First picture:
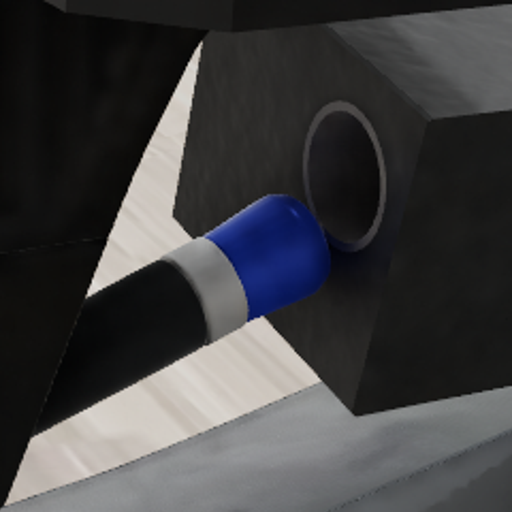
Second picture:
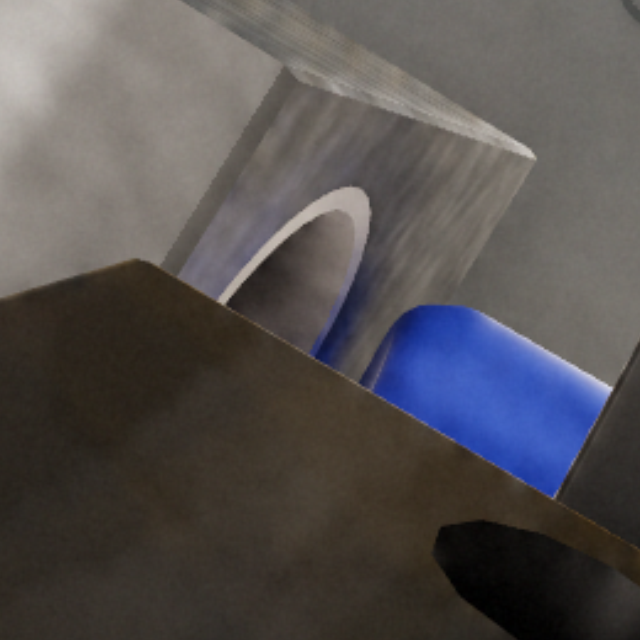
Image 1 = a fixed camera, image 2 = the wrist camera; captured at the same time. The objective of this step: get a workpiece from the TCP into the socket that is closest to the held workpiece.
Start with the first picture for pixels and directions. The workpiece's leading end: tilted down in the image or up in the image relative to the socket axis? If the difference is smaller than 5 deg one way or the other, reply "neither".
Up
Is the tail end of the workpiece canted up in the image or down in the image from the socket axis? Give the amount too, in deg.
Down, 18 deg
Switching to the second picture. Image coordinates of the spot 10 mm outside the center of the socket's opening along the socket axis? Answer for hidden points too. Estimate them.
[467, 509]
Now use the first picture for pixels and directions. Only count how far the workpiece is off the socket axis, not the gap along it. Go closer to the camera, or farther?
Closer.
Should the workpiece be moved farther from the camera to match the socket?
No
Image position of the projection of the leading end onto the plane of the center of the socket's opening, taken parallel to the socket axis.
[326, 233]
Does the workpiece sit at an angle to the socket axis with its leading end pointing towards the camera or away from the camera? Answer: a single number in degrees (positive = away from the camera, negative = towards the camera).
-6
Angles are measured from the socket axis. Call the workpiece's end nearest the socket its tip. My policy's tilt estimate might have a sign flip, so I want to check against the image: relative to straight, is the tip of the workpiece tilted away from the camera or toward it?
The tip is tilted toward the camera.
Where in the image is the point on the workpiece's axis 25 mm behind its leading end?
[116, 337]
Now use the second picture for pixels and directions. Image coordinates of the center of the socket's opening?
[243, 369]
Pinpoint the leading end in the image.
[350, 416]
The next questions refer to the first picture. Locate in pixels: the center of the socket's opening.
[343, 177]
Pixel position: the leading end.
[306, 236]
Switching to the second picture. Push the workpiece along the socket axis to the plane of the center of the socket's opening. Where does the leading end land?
[293, 381]
